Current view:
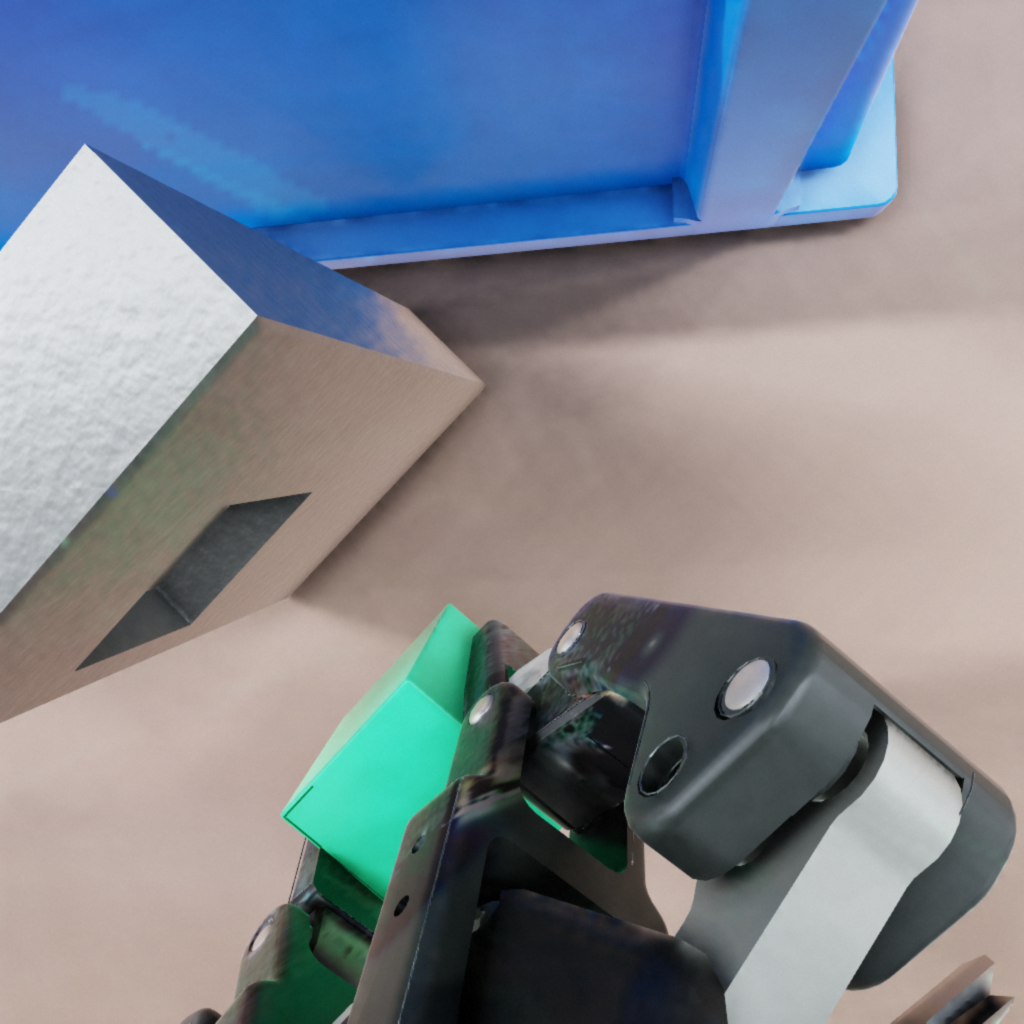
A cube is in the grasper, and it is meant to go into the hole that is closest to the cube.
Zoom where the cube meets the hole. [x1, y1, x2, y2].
[0, 340, 600, 940]
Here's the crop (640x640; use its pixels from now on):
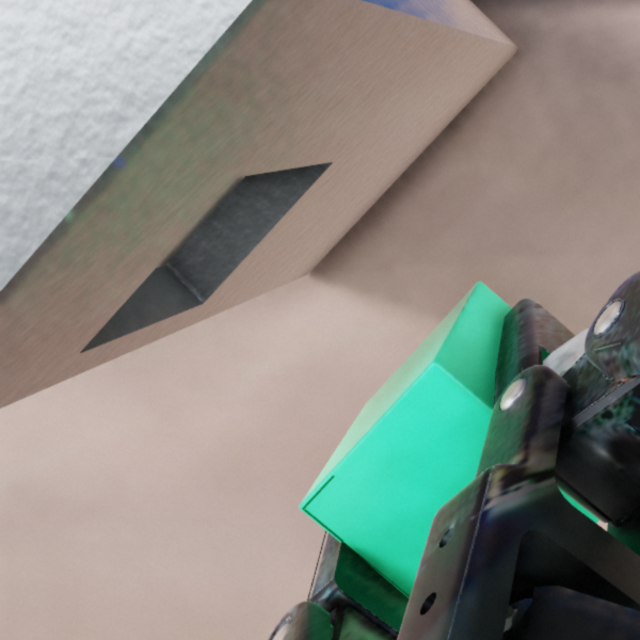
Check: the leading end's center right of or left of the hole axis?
right
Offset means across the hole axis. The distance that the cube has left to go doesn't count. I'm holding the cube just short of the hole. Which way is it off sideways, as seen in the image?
Right.
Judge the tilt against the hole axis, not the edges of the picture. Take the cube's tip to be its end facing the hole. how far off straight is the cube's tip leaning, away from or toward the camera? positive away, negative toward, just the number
-6°
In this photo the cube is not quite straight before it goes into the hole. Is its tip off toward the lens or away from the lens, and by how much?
Toward the lens, 6°
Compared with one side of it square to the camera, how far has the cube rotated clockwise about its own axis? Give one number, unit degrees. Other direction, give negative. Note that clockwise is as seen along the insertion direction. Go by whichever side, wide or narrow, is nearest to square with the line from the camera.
-30
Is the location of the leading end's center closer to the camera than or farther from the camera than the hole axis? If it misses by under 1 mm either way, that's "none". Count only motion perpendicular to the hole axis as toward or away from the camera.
farther
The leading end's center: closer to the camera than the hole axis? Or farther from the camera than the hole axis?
farther
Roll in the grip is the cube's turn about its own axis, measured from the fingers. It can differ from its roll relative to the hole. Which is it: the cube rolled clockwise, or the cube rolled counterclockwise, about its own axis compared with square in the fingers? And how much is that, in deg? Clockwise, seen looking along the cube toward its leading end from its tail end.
counterclockwise, 6 deg
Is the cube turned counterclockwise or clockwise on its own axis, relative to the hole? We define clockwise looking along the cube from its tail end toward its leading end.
counterclockwise
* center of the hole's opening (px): [218, 248]
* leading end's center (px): [394, 385]
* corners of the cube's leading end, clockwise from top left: [479, 279], [433, 360], [296, 508], [364, 404]
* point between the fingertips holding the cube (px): [488, 418]
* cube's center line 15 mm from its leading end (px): [461, 441]
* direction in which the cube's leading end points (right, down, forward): [-0.75, -0.66, -0.07]
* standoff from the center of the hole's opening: 0.0371 m
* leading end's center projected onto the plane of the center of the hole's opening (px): [243, 231]
